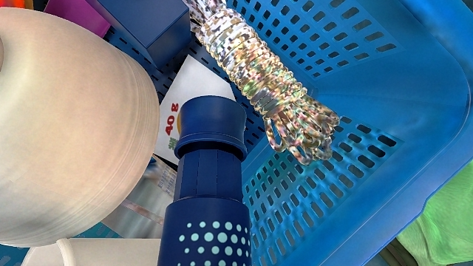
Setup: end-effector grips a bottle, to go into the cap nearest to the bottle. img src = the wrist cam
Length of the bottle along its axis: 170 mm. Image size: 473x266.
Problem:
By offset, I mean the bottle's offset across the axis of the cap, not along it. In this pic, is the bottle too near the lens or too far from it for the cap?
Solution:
Too far

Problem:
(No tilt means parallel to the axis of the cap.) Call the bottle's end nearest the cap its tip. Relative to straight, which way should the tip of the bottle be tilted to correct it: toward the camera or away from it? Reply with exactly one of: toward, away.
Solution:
toward

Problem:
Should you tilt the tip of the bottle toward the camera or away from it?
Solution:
toward

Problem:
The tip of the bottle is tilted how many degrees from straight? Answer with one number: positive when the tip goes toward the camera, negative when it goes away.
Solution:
-7°
